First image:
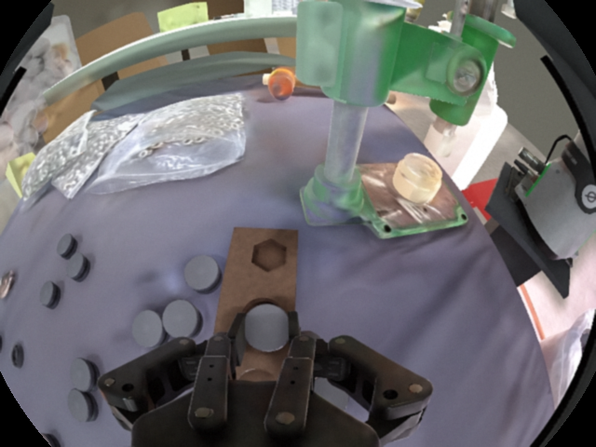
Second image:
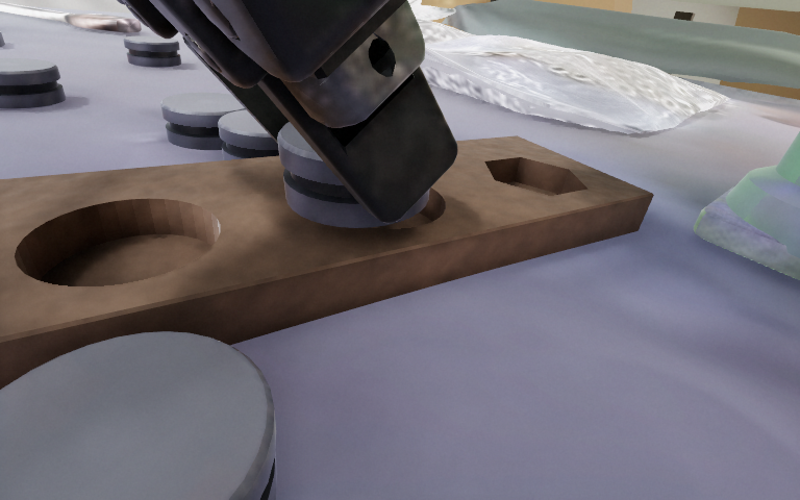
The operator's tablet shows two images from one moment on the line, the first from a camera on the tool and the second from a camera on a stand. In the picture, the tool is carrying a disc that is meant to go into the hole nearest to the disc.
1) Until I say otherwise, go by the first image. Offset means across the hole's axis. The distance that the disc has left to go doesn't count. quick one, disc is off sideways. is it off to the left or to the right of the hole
to the right

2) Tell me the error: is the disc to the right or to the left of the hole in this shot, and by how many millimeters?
To the right, 6 millimeters

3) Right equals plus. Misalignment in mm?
6 mm

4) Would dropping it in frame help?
No

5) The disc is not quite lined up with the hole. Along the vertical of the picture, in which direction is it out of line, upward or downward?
Downward

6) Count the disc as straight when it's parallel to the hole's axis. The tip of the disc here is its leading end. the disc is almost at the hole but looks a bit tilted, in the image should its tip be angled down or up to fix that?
its tip should be angled down.
